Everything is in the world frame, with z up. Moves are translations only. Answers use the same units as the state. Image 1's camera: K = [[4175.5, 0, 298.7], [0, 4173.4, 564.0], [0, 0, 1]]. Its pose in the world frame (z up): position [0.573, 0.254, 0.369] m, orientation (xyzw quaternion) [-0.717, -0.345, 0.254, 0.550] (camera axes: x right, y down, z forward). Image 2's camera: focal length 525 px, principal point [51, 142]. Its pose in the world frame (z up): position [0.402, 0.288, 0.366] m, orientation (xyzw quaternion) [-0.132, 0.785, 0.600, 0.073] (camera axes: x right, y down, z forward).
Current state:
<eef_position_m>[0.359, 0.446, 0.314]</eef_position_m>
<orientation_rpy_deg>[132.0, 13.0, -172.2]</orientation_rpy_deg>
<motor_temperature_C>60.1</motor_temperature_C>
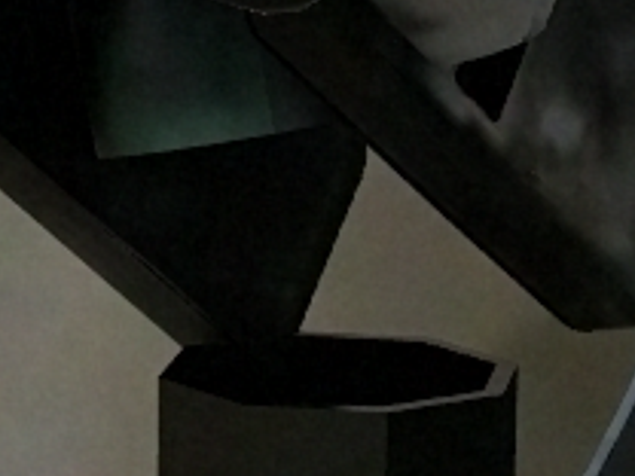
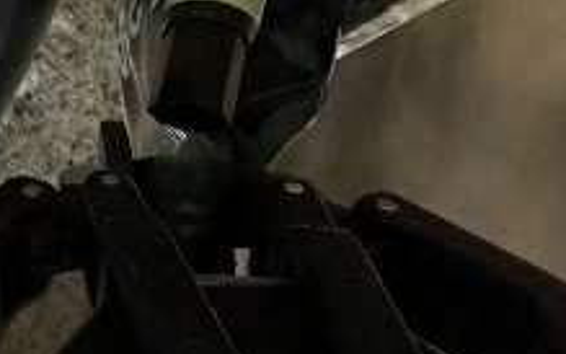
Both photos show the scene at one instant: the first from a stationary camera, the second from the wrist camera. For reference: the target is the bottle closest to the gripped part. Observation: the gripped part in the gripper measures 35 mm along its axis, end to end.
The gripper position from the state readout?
[0.359, 0.446, 0.314]
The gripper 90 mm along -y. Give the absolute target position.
[0.359, 0.356, 0.314]
